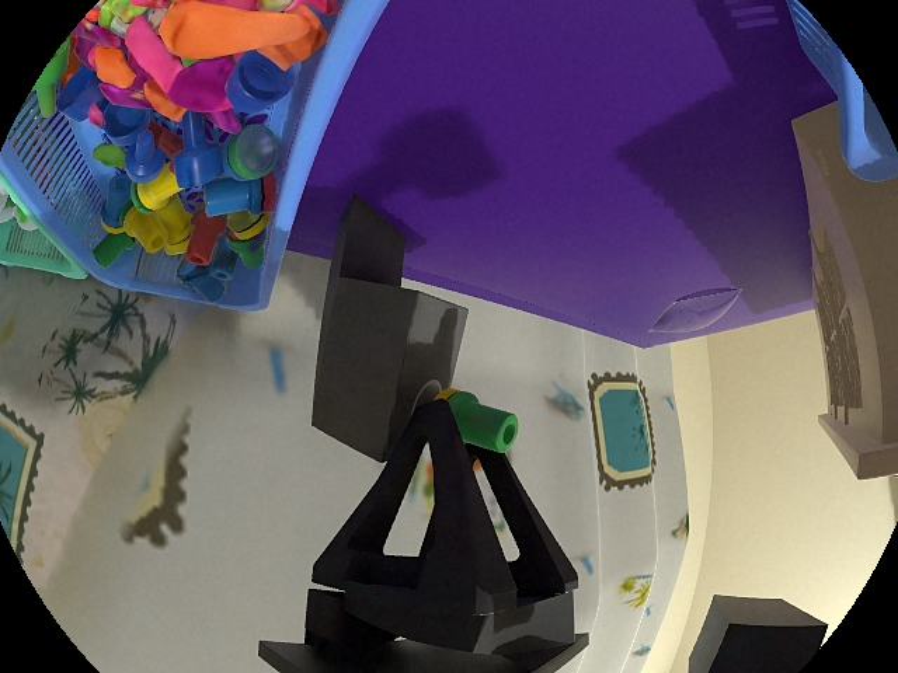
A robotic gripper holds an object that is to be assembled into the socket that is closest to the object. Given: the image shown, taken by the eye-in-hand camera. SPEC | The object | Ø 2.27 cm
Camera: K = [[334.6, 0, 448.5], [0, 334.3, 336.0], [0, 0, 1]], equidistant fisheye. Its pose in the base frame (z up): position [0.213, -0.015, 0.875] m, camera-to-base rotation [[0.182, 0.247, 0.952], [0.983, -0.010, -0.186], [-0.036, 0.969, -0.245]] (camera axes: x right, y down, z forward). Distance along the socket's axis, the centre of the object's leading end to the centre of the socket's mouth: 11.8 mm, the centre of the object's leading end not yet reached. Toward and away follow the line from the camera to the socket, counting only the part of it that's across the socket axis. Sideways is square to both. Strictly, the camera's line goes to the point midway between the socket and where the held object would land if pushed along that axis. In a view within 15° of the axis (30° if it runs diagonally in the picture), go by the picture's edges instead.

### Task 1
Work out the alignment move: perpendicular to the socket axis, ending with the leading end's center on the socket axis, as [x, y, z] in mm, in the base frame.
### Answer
[5.9, 1.0, 0.7]
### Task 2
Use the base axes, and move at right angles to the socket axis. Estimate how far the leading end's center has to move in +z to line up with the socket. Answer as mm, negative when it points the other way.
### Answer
0.7
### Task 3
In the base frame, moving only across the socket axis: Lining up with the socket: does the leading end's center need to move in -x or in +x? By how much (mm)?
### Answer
5.9 mm +x
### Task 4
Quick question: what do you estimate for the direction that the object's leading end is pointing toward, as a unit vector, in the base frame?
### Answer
[0.46, -0.86, -0.23]
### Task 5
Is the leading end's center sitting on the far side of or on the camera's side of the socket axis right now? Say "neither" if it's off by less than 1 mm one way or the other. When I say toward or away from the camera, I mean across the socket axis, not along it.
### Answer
Camera's side
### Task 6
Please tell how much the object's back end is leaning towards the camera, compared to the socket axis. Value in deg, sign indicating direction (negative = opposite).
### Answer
16
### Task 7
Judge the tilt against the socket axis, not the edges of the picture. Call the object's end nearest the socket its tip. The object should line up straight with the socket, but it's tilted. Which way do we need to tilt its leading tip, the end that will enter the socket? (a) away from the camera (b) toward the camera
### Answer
b
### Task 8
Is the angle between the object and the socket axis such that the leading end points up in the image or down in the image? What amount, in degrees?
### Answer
1° down
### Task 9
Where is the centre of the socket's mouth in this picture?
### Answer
[427, 407]
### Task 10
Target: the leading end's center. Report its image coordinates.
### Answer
[445, 414]
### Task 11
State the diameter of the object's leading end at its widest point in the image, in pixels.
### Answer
53
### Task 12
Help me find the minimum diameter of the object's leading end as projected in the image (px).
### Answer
33
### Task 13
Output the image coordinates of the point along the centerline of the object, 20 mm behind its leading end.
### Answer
[484, 426]
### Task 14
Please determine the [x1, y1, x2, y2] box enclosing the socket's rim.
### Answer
[412, 383, 440, 431]
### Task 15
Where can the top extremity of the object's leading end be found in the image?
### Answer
[453, 388]
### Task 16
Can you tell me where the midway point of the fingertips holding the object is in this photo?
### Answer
[453, 414]
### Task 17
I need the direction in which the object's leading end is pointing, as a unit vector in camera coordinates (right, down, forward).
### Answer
[-0.75, -0.10, 0.65]
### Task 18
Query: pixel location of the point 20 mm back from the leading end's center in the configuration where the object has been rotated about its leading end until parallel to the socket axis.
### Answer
[489, 429]
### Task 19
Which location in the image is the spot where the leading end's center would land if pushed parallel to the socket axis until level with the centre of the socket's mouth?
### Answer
[421, 405]
